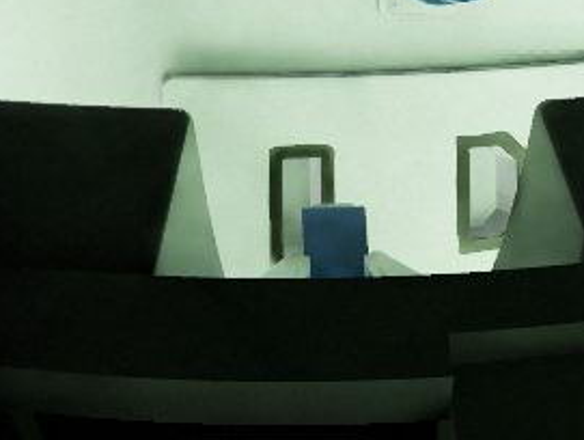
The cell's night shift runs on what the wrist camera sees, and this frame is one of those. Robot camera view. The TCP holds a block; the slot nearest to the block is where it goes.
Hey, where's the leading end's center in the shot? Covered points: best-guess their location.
(334, 257)
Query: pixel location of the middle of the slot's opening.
(302, 209)
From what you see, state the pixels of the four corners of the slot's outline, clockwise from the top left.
(281, 158), (322, 157), (323, 257), (283, 259)
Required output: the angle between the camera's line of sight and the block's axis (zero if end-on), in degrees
14
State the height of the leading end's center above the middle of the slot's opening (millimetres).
24.1
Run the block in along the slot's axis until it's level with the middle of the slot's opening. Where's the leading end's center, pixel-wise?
(302, 228)
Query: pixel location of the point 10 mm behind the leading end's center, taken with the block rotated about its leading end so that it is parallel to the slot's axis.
(349, 271)
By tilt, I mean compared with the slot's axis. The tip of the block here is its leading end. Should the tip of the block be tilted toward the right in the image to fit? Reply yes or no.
no
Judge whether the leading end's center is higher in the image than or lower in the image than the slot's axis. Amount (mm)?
3.9 mm lower
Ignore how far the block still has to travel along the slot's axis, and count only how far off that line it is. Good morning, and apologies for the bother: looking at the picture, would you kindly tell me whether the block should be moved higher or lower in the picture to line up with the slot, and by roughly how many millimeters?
Higher, by 3.9 mm
